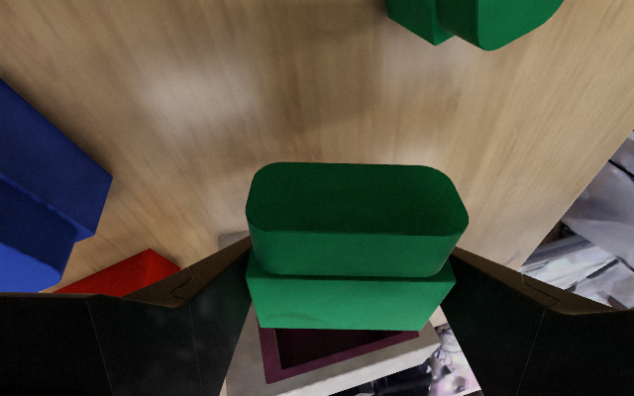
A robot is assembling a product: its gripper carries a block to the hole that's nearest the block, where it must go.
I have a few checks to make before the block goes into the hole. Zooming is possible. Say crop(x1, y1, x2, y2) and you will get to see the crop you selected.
crop(120, 76, 440, 396)
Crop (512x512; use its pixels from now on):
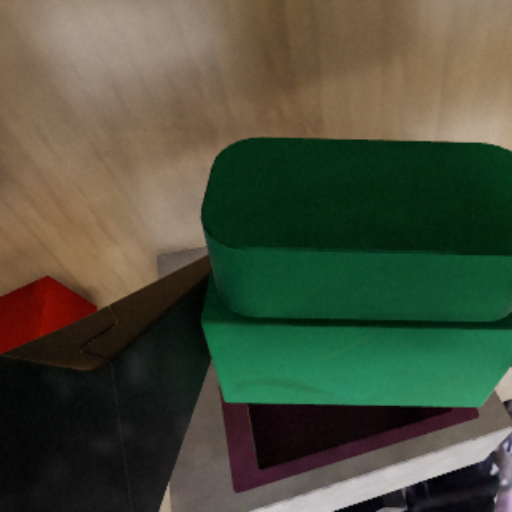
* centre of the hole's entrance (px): [343, 387]
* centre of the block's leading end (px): [350, 344]
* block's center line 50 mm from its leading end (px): [371, 219]
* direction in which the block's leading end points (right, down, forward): [-0.02, 0.71, 0.71]
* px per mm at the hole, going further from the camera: 2.9
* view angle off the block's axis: 27°
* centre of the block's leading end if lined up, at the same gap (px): [354, 321]
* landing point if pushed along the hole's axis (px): [339, 407]
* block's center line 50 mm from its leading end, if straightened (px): [372, 220]
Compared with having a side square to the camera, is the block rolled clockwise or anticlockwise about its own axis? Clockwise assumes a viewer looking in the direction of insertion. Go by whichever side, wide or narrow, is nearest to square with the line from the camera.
anticlockwise
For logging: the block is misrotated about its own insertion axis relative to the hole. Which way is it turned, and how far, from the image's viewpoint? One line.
clockwise 16 degrees
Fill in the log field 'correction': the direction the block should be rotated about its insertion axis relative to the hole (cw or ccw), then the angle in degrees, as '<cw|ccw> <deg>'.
ccw 16
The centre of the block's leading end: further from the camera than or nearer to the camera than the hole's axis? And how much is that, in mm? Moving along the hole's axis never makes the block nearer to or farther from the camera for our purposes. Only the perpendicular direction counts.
nearer, 7 mm
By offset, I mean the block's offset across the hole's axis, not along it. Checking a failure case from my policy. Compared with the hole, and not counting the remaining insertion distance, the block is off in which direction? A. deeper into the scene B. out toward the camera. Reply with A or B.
B
